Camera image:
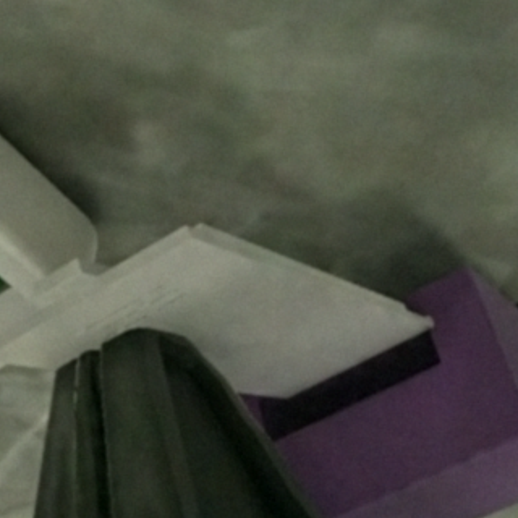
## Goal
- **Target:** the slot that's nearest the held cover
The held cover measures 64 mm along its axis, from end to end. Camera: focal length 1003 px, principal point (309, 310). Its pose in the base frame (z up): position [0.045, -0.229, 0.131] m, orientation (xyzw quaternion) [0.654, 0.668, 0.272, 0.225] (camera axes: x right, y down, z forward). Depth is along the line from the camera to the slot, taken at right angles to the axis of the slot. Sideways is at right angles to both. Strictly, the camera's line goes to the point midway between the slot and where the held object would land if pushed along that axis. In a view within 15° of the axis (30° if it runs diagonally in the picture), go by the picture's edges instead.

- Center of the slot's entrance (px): (345, 382)
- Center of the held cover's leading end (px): (359, 358)
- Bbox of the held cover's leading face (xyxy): [287, 316, 435, 398]
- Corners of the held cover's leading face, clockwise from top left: (287, 387), (430, 316), (435, 328), (292, 398)
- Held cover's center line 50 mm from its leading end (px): (153, 310)
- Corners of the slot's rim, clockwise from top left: (257, 401), (425, 318), (441, 362), (269, 444)
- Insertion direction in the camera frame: [0.48, 0.26, 0.84]
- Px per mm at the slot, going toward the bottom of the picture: 7.1
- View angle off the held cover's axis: 23°
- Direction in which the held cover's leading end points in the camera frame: [0.43, 0.13, 0.89]
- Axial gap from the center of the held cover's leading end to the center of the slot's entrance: 2 mm
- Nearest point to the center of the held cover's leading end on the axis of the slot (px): (339, 380)
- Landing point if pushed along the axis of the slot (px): (364, 361)
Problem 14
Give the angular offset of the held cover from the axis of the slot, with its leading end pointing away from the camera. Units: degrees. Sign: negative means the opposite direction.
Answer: 6
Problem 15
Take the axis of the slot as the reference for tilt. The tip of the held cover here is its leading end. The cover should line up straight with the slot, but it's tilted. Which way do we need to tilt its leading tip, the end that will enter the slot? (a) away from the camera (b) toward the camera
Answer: b
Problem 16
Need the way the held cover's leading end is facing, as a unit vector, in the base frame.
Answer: [0.67, 0.49, -0.56]
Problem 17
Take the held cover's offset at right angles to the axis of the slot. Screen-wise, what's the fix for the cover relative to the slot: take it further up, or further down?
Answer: Take it further down on the screen.
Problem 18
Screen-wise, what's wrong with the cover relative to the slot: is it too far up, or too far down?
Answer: It's too far up on the screen.
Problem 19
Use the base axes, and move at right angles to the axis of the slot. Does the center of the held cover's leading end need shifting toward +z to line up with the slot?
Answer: Yes
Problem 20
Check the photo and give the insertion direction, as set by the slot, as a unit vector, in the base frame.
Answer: [0.73, 0.53, -0.43]
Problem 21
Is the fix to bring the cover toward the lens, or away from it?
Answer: Away from the lens, 1 mm.
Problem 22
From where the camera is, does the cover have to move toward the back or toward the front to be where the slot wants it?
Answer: back
